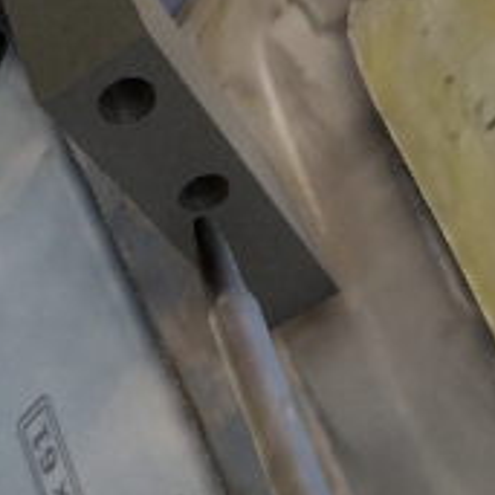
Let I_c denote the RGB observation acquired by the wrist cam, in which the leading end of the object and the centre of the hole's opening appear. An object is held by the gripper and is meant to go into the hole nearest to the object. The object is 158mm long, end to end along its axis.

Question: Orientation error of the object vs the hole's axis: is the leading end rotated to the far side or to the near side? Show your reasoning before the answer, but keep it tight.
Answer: If it were straight, the object would be seen about 51° from end-on
It's seen about 55° from end-on
Its tail end leans 55 - 51 = 4° to the far side, so its leading end points to the near side
Final answer: Near side

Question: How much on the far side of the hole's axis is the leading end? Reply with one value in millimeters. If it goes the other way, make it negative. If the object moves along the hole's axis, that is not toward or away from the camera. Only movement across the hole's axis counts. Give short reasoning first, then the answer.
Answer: Leading end at [201, 219], hole at [204, 193]
Gap along the axis ≈ 4.1 mm
Pushed straight in, it lands at [195, 205]
Its miss has a component of 7.1 px to the far side
Scale that way ≈ 3.1 px/mm
Offset = 7.1 / 3.1 = 2.3 mm
Final answer: 2.3

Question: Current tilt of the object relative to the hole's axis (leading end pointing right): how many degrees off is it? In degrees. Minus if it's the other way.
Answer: 3

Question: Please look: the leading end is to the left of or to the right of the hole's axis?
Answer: Left
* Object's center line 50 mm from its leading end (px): [277, 432]
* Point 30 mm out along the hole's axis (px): [253, 302]
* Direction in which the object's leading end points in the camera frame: [-0.26, -0.80, 0.54]
